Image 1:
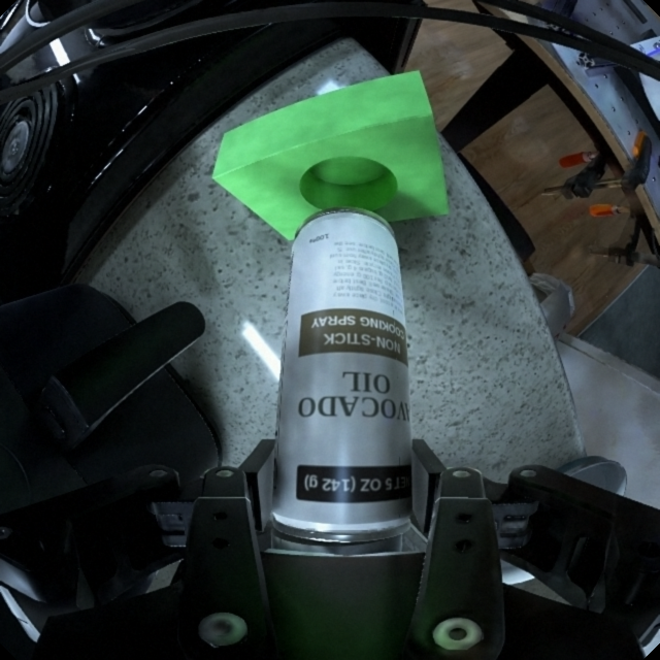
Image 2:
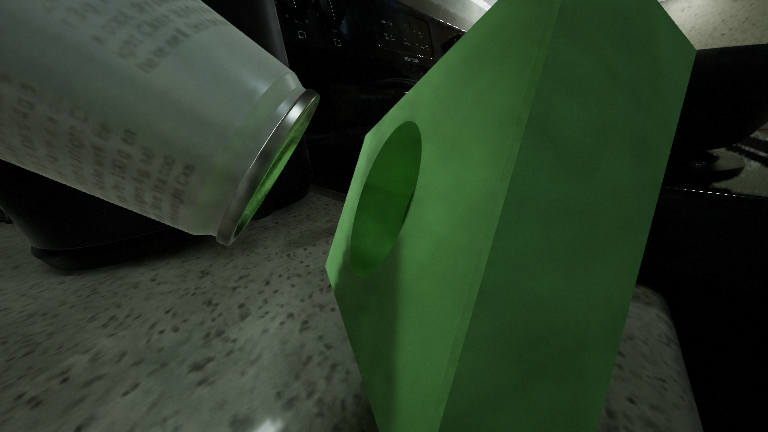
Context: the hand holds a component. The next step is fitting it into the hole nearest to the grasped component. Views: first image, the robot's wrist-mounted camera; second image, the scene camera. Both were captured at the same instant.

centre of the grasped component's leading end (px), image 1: (344, 242)
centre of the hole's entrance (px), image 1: (348, 188)
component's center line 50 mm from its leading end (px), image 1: (344, 333)
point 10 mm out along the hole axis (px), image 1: (348, 203)
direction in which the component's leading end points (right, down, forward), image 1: [0.02, -0.91, 0.41]
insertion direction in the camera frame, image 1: [0.01, -0.98, 0.20]
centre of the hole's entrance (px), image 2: (377, 198)
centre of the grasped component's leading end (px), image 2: (277, 170)
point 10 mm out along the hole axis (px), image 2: (350, 188)
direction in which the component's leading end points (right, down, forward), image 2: [0.78, 0.47, 0.40]
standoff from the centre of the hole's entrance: 32 mm
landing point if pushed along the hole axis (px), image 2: (373, 202)
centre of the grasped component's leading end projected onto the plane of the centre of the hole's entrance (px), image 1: (344, 191)
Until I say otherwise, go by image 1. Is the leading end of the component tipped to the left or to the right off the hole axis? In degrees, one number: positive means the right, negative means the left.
0
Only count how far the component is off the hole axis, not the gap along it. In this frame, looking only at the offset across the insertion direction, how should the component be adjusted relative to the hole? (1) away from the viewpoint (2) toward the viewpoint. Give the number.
2
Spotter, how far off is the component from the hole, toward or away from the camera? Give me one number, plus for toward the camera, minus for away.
-3 mm
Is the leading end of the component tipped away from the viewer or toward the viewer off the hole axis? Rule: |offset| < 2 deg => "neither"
away
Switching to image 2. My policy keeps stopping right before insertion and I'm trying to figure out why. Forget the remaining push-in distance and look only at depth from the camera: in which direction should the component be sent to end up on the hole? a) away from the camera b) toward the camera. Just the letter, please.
b
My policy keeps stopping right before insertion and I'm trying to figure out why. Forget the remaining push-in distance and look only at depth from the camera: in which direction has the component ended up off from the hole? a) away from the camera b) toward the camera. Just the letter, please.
a
